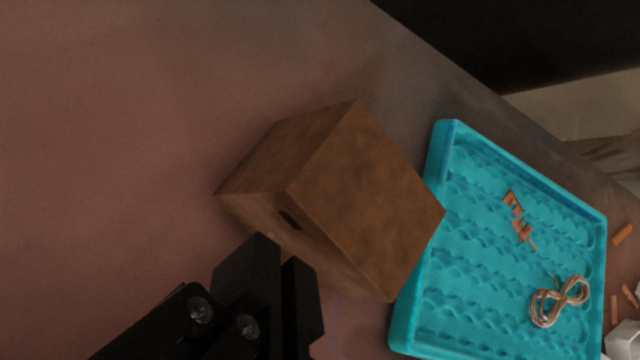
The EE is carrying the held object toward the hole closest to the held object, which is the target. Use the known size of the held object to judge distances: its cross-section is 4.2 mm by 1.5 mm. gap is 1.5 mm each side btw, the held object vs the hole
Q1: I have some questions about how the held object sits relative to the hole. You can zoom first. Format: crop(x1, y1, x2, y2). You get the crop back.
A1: crop(240, 160, 340, 260)
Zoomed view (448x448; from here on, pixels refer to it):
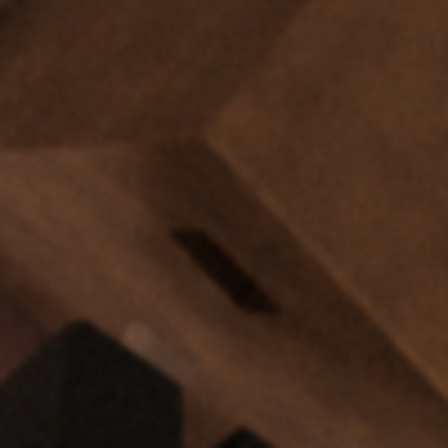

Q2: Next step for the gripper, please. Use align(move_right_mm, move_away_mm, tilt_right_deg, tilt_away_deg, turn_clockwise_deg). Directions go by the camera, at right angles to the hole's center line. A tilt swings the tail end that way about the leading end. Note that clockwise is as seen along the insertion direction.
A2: align(0.2, 3.1, -8, -1, 10)

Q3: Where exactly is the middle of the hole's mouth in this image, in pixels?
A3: [224, 271]

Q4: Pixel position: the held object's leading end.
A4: [166, 341]

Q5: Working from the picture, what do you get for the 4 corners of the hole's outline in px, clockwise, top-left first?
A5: [163, 229], [204, 229], [284, 314], [243, 312]

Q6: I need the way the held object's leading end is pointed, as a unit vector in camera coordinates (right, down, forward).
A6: [0.44, -0.80, 0.41]

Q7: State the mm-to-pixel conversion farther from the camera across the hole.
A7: 5.9

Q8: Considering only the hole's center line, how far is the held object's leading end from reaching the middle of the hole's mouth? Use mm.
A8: 6.3 mm

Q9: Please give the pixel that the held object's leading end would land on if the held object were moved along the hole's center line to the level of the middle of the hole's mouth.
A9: [232, 254]

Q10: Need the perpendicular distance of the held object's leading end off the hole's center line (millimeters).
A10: 3.1 mm
